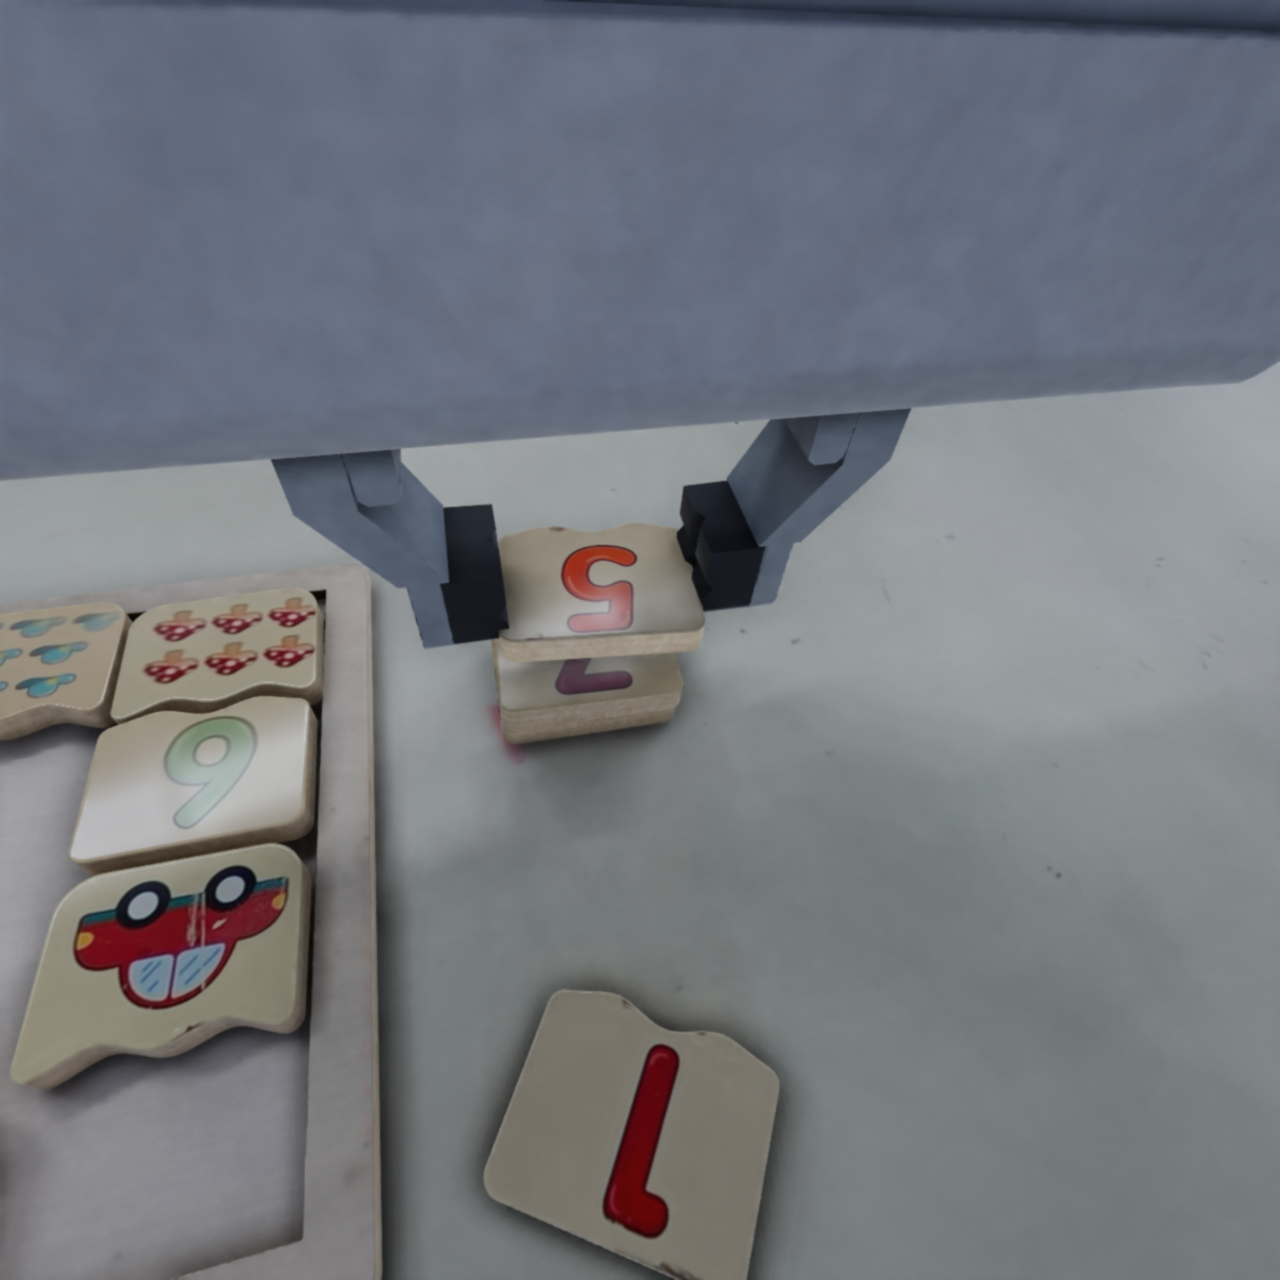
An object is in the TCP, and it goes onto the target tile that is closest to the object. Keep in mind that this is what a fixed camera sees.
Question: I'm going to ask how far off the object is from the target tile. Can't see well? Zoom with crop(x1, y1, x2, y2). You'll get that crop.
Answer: crop(410, 380, 750, 720)
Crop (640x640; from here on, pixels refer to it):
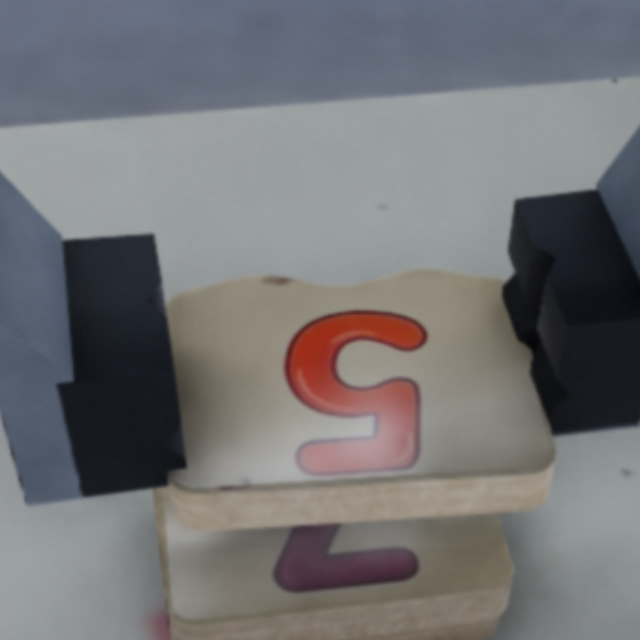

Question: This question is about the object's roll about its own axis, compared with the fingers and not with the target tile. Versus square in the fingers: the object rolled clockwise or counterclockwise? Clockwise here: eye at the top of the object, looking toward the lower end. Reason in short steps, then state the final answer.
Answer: Across its lower end, its midline runs from (171, 420) to (527, 401)
Square in the fingers, that would run from (172, 433) to (524, 389)
So it's rolled about 5° clockwise
Final answer: clockwise

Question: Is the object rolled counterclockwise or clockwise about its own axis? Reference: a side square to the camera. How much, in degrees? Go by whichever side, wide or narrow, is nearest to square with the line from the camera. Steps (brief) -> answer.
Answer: Across its lower end, its midline runs from (171, 420) to (527, 401)
Square to the camera, that would run from (172, 405) to (530, 415)
So it's rolled about 6° counterclockwise
Final answer: 6° counterclockwise

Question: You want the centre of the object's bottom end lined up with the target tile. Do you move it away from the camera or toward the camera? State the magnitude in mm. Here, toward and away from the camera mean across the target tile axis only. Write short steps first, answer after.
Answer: Lower end at (352, 410), target tile at (327, 499)
Gap along the axis ≈ 13.4 mm
Pushed straight on, it lands at (350, 496)
Its miss has a component of 3.8 px away from the camera
Scale that way ≈ 7.24 px/mm
Offset = 3.8 / 7.24 = 0.5 mm
Final answer: 0.5 mm toward

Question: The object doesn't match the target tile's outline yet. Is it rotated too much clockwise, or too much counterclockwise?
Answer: It's rotated too much clockwise.

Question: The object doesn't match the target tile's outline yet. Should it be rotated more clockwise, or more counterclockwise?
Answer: It should be rotated more counterclockwise.

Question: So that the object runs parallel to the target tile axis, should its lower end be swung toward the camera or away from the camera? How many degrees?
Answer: 1° toward

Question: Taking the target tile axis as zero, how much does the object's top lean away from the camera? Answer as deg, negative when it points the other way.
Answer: -1
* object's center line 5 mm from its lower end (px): (353, 375)
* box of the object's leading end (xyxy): [170, 305, 553, 534]
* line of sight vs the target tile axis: 39°
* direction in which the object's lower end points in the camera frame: [-0.06, 0.63, 0.78]
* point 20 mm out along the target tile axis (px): (329, 366)
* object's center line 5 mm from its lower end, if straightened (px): (353, 375)
